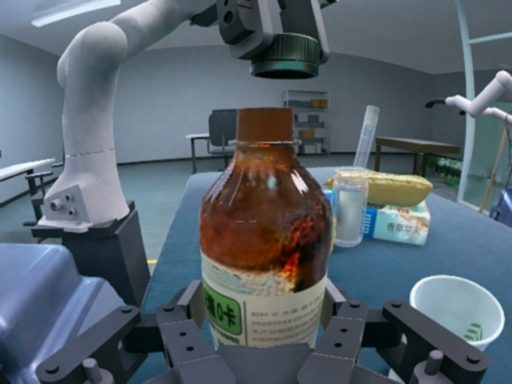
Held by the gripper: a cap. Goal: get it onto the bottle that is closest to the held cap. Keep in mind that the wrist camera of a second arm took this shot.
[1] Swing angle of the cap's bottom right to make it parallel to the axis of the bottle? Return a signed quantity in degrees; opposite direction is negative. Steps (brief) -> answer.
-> Bottom at (284, 75)
10 mm back along its center line: (284, 54)
If it were straight, that would be at (284, 54)
The difference has a component of 0.5 px right
At about 2.22 px/mm, that's 0.5 / 2.22 = 0.2 mm
Its top leans asin(0.2 / 10) = 1° that way, so its bottom points left
Answer: 1
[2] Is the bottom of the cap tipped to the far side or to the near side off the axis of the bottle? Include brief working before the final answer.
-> Bottom at (284, 75)
10 mm back along its center line: (284, 54)
If it were straight, that would be at (284, 54)
The difference has a component of 0.2 px to the near side
At about 0.56 px/mm, that's 0.2 / 0.56 = 0.4 mm
Its top leans asin(0.4 / 10) = 2° that way, so its bottom points to the far side
Answer: far side
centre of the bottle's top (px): (265, 109)
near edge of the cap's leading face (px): (285, 69)
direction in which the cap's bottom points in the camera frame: [0.00, 0.95, 0.30]
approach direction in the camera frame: [0.02, 0.96, 0.27]
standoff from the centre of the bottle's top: 15.8 mm
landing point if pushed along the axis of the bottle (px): (285, 109)
